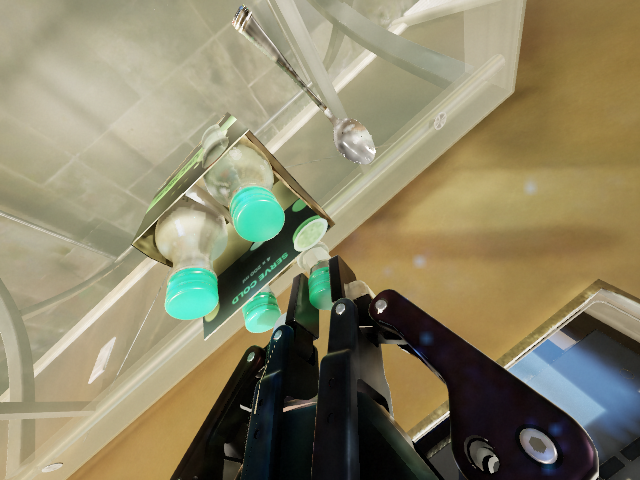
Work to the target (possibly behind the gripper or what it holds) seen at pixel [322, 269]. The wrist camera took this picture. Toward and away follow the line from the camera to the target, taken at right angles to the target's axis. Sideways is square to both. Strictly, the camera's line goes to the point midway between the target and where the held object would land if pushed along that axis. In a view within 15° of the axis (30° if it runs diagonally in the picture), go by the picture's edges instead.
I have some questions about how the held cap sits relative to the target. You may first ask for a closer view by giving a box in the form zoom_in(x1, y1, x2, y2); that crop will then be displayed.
zoom_in(280, 220, 380, 320)
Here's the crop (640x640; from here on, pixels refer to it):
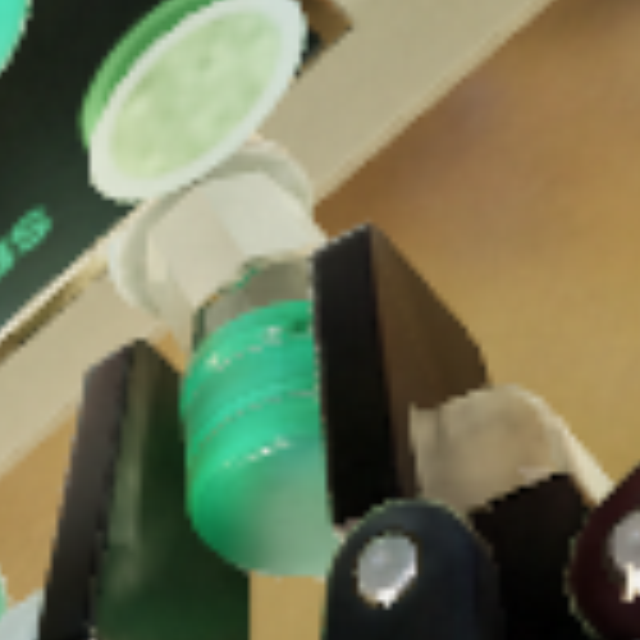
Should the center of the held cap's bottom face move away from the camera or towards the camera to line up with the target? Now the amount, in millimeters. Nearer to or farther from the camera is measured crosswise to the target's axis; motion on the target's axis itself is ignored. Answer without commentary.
towards, 2.4 mm
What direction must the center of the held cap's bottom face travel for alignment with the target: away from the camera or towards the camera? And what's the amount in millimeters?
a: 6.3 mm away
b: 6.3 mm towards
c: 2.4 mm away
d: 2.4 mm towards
d
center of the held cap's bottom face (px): [299, 377]
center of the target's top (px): [271, 318]
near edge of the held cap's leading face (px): [255, 305]
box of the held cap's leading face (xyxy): [181, 296, 416, 450]
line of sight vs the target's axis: 50°
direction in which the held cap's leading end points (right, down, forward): [-0.07, -0.64, 0.76]
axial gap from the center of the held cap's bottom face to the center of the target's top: 6.9 mm
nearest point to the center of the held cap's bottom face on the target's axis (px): [299, 360]
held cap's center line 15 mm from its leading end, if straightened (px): [367, 479]
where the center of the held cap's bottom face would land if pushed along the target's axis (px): [271, 335]
